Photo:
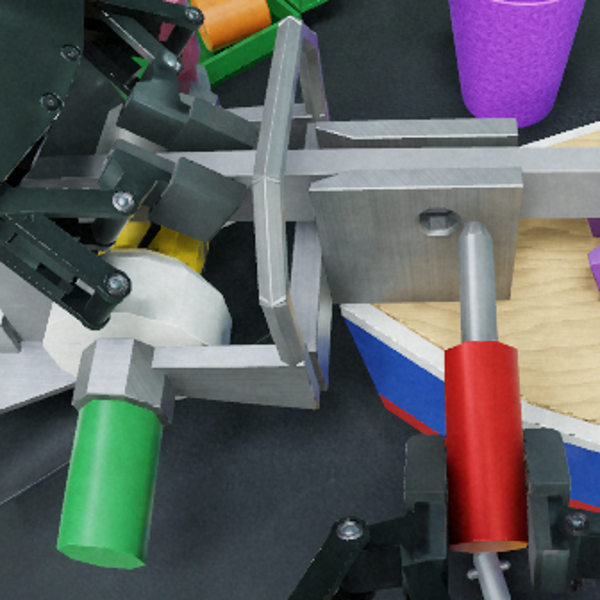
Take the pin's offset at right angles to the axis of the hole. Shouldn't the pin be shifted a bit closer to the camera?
No

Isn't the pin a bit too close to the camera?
Yes

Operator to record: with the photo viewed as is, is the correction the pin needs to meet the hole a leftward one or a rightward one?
Leftward

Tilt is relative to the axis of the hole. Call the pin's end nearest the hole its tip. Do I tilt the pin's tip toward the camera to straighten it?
No.

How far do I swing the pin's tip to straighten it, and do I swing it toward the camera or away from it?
6°, away from the camera
